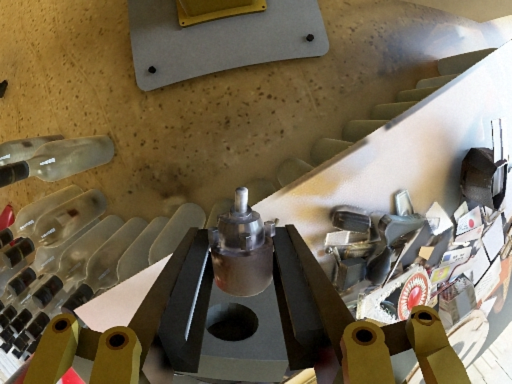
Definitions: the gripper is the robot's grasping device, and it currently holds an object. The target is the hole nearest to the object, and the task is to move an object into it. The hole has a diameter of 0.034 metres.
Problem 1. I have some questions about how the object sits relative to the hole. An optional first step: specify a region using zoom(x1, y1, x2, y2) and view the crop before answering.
zoom(130, 110, 400, 380)
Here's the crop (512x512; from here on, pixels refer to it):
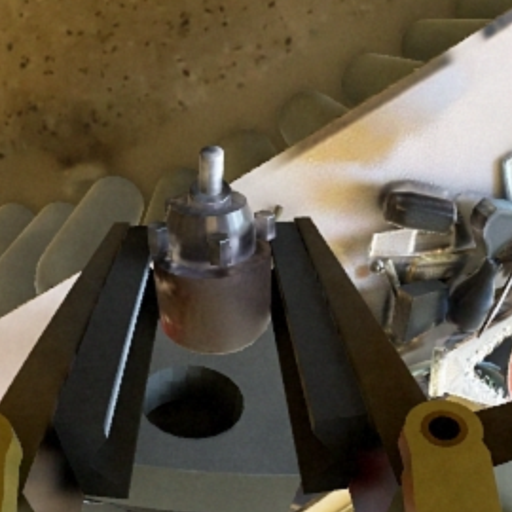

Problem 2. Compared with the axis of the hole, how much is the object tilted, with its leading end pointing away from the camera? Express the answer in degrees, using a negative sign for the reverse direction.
1
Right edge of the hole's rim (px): (244, 403)

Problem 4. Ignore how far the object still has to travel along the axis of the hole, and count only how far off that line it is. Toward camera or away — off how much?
7.1 mm toward the camera.

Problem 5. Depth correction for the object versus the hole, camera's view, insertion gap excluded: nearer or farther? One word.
farther
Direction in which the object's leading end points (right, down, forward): [0.03, 0.96, 0.28]

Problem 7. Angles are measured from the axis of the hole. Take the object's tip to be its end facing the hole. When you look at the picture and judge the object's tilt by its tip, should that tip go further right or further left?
The tip should go further left.

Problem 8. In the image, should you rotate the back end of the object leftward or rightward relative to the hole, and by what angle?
Rightward, 8°
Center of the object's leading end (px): (215, 323)
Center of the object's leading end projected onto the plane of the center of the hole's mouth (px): (205, 416)
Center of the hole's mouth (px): (191, 399)
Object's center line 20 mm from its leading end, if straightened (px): (223, 258)
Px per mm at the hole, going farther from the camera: 2.1
